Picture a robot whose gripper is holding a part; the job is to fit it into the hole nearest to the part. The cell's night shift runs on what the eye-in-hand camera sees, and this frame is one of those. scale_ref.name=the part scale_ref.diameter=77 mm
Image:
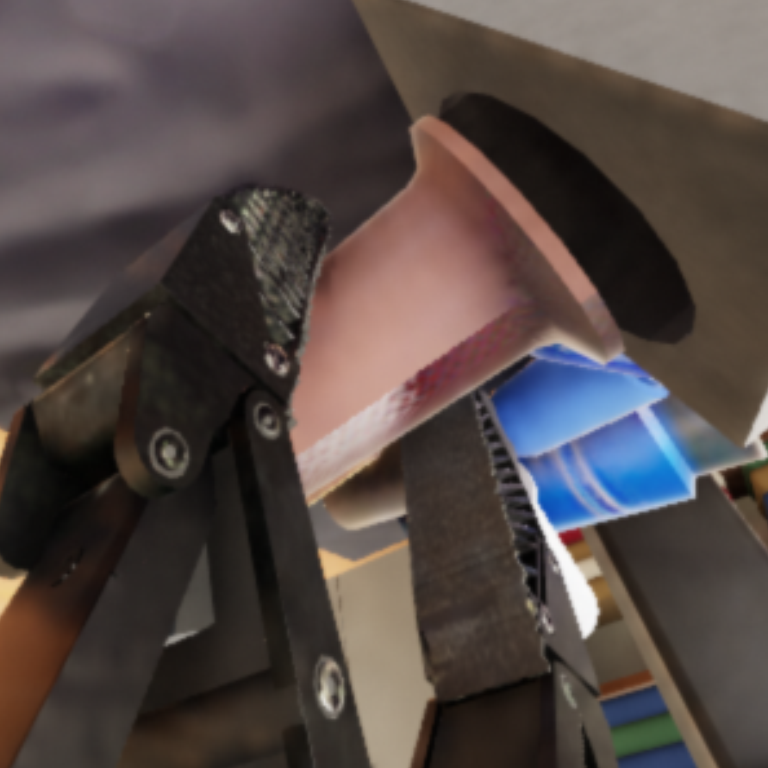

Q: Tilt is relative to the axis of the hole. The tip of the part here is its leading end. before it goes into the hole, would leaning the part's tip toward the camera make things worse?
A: yes
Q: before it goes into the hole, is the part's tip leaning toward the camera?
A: yes
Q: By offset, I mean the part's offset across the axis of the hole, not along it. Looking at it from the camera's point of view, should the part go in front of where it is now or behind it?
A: front
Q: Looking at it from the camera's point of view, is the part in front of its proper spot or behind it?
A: behind
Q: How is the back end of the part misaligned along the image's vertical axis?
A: Tilted up
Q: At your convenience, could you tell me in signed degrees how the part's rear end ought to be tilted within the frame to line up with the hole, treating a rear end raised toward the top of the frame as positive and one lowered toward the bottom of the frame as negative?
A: -4°
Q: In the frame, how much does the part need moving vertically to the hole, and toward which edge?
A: 3.0 mm, toward the bottom edge
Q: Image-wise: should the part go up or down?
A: Down
